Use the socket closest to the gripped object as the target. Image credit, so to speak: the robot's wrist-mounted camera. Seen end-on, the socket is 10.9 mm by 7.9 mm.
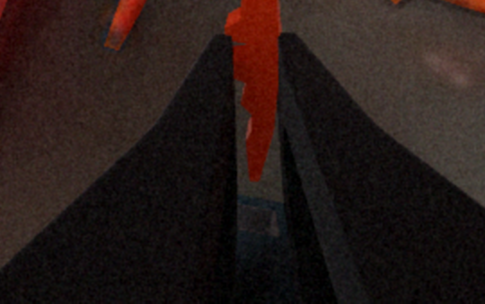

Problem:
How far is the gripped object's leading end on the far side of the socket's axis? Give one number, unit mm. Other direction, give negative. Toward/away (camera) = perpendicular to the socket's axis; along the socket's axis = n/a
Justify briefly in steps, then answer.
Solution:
Leading end at (256, 170), socket at (246, 217)
Gap along the axis ≈ 12.9 mm
Pushed straight in, it lands at (243, 239)
Its miss has a component of 21.7 px to the near side
Scale that way ≈ 3.03 px/mm
Offset = 21.7 / 3.03 = 7.2 mm
Answer: -7.2

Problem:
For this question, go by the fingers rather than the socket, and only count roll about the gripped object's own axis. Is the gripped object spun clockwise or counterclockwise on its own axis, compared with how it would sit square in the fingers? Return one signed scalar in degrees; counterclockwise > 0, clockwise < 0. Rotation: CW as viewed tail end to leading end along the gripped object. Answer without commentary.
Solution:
-6

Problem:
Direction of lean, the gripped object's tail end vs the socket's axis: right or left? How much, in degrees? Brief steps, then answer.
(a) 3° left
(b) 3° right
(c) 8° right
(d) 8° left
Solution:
Leading end at (256, 170)
30 mm back along its center line: (256, 13)
If it were straight, that would be at (287, 3)
The difference has a component of 27.7 px left
At about 6.29 px/mm, that's 27.7 / 6.29 = 4.4 mm
Its tail end leans asin(4.4 / 30) = 8° that way, so its leading end points right
Answer: d

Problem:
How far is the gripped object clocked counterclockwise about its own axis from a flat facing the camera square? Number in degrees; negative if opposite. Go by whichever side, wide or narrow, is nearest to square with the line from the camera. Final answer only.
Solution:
-4

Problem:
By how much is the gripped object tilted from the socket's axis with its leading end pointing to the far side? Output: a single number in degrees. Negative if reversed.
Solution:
14

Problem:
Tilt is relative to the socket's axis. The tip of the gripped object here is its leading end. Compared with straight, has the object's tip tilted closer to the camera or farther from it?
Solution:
Farther from the camera.
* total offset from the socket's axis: 7.2 mm
